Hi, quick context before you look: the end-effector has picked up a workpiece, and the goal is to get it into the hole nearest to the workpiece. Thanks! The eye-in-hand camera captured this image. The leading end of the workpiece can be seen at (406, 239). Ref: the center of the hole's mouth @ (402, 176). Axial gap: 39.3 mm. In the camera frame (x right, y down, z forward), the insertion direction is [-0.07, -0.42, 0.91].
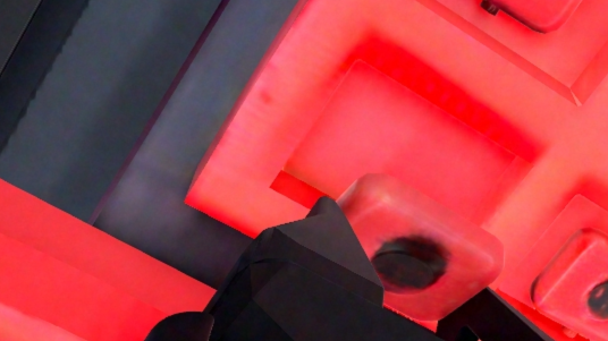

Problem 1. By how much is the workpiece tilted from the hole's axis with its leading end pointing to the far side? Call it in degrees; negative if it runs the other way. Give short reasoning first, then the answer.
Leading end at (406, 239)
10 mm back along its center line: (399, 271)
If it were straight, that would be at (408, 262)
The difference has a component of 10.0 px to the far side
At about 3.59 px/mm, that's 10.0 / 3.59 = 2.8 mm
Its back end leans asin(2.8 / 10) = 16° that way, so its leading end points to the near side
Answer: -16
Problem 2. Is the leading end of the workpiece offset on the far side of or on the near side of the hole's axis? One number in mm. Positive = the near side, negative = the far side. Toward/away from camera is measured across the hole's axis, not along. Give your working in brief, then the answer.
Leading end at (406, 239), hole at (402, 176)
Gap along the axis ≈ 39.3 mm
Pushed straight in, it lands at (400, 167)
Its miss has a component of 9.5 px to the near side
Scale that way ≈ 3.06 px/mm
Offset = 9.5 / 3.06 = 3.1 mm
Answer: 3.1
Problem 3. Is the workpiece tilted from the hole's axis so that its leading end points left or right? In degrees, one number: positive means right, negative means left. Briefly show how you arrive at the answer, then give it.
Leading end at (406, 239)
10 mm back along its center line: (399, 271)
If it were straight, that would be at (408, 262)
The difference has a component of 9.7 px left
At about 4.29 px/mm, that's 9.7 / 4.29 = 2.3 mm
Its back end leans asin(2.3 / 10) = 13° that way, so its leading end points right
Answer: 13
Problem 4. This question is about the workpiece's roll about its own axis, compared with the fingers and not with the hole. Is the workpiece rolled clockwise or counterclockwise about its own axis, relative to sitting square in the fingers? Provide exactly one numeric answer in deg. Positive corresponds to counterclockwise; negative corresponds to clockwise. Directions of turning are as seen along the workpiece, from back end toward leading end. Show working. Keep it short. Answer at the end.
Across its leading end, its midline runs from (334, 199) to (473, 277)
Square in the fingers, that would run from (334, 200) to (474, 276)
So it's rolled about 1° clockwise
Answer: -1
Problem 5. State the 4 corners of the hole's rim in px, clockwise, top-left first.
(357, 55), (535, 165), (441, 281), (268, 187)
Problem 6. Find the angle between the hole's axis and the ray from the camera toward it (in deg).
27°
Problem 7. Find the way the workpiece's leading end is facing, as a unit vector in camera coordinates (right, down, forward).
[0.14, -0.66, 0.74]
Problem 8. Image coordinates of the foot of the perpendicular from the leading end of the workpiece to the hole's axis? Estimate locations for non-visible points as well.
(409, 250)
